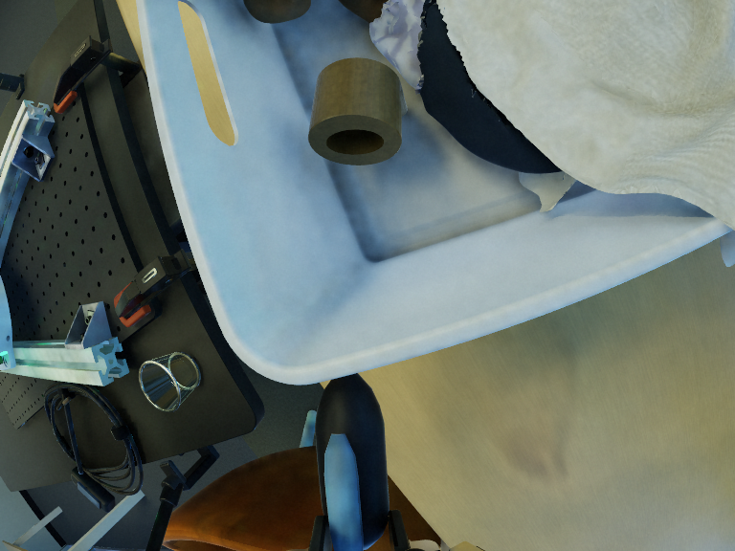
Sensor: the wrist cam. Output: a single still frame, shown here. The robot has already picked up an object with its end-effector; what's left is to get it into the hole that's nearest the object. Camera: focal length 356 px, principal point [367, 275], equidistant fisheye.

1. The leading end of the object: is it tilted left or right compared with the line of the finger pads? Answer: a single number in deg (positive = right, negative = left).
1.1
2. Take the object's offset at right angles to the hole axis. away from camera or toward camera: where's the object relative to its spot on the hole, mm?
away from camera, 3 mm
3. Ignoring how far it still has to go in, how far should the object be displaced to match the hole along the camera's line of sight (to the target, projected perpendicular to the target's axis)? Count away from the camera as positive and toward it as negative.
-3 mm
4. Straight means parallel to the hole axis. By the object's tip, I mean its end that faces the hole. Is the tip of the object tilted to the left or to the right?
The tip is tilted to the left.
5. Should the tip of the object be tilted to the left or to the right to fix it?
The tip should be tilted to the right.
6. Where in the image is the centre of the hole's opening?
[354, 142]
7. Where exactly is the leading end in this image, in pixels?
[346, 372]
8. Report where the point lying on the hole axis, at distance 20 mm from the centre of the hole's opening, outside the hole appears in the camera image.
[352, 173]
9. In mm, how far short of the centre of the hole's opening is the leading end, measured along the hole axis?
121 mm
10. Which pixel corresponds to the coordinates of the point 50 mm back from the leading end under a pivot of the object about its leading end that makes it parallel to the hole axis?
[342, 471]
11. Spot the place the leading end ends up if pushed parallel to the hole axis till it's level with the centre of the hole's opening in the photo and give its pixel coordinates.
[357, 145]
